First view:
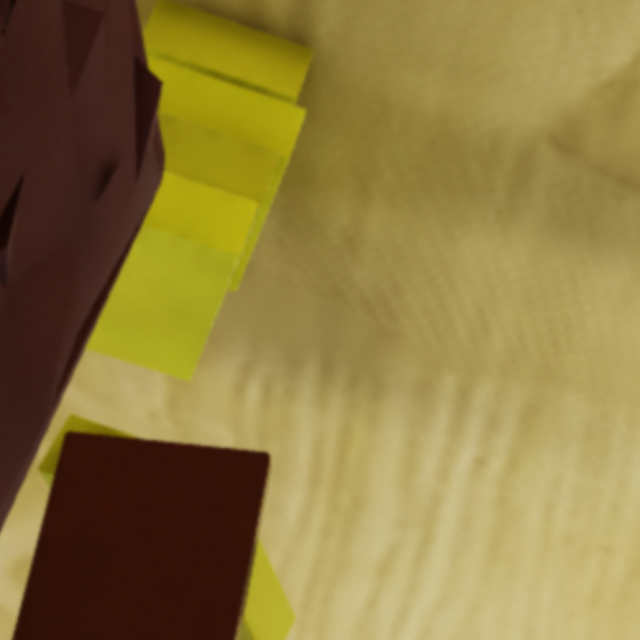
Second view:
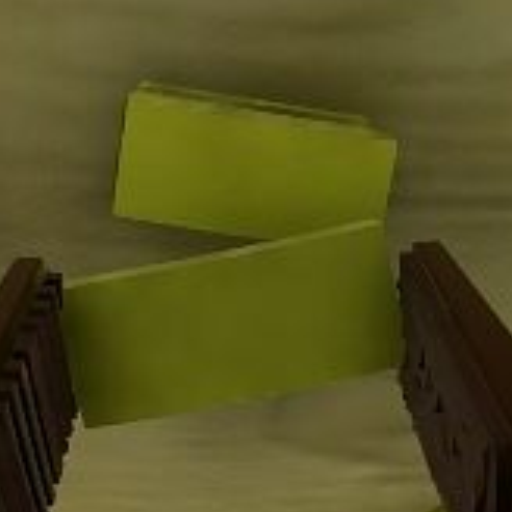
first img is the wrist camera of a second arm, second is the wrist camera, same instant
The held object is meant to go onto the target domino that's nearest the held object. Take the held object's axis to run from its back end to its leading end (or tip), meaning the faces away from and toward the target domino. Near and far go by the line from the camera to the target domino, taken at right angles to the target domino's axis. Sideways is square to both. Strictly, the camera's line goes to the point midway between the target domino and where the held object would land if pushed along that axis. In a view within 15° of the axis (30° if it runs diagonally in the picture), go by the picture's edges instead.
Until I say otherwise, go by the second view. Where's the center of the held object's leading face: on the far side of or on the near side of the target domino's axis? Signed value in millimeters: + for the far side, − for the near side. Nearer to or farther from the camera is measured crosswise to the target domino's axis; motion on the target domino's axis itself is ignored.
15.2

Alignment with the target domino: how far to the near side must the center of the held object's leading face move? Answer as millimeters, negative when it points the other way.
15.2

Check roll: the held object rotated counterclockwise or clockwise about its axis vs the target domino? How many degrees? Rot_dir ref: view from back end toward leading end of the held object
21° counterclockwise

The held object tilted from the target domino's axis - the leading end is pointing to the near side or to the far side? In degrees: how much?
9° to the far side

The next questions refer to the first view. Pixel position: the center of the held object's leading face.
x=190, y=520

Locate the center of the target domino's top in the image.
x=135, y=298

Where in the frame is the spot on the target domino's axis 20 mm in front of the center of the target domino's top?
x=78, y=446

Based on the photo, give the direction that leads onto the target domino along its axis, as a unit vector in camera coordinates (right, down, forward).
[0.18, -0.82, 0.55]

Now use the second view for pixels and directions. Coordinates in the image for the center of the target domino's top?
x=254, y=180

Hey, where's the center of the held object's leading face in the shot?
x=230, y=320

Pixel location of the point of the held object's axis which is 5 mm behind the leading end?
x=230, y=329

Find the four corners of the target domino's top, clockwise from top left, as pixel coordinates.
x=127, y=96, x=399, y=140, x=378, y=256, x=111, y=216

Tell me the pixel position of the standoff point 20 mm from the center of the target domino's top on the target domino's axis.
x=255, y=210

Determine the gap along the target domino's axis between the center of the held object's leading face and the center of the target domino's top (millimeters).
24.4

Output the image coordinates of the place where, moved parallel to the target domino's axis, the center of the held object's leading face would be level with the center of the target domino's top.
x=233, y=266

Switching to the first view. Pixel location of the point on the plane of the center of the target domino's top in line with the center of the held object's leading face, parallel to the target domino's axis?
x=253, y=339

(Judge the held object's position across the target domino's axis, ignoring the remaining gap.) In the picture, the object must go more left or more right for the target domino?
More left
